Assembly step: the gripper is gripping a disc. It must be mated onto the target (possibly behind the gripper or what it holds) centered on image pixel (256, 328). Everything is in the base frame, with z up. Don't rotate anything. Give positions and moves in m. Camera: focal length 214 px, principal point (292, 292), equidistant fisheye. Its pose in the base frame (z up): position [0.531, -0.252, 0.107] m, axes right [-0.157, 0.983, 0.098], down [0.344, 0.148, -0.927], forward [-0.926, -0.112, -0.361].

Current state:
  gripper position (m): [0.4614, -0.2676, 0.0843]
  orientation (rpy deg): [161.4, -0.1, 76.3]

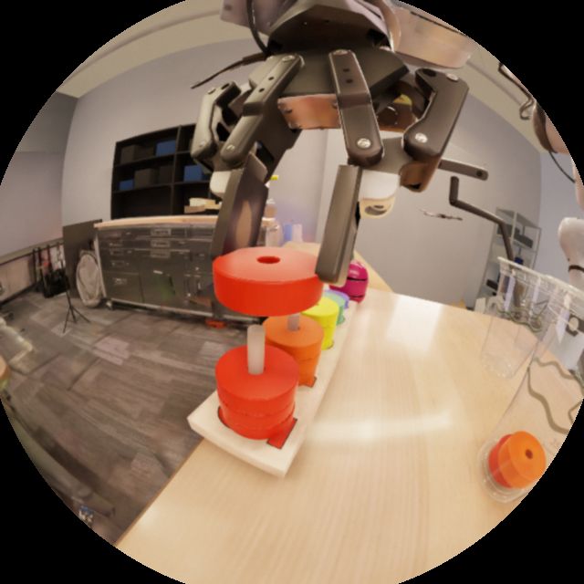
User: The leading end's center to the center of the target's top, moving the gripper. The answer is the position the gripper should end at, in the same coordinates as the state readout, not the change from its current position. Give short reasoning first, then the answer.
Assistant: Now at [0.4614, -0.2676, 0.0843]
Move by [-0.0005, -0.0041, -0.0171]
x: 0.4614 - 0.0005 = 0.4609
y: -0.2676 - 0.0041 = -0.2717
z: 0.0843 - 0.0171 = 0.0672
Answer: [0.4609, -0.2717, 0.0672]
